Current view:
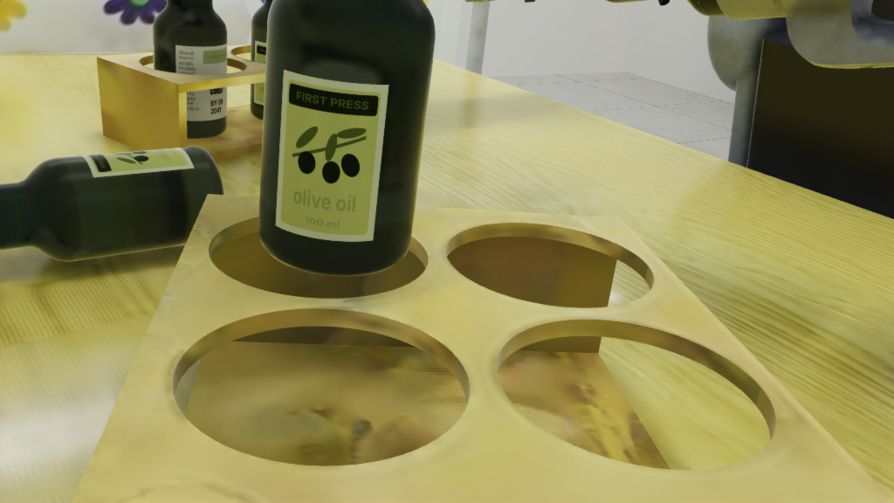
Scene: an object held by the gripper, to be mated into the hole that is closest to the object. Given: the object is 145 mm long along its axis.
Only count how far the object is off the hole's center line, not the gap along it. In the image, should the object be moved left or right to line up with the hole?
Left
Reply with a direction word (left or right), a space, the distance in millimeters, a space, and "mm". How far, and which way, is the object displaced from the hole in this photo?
right 4.2 mm
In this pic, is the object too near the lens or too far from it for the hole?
Too near
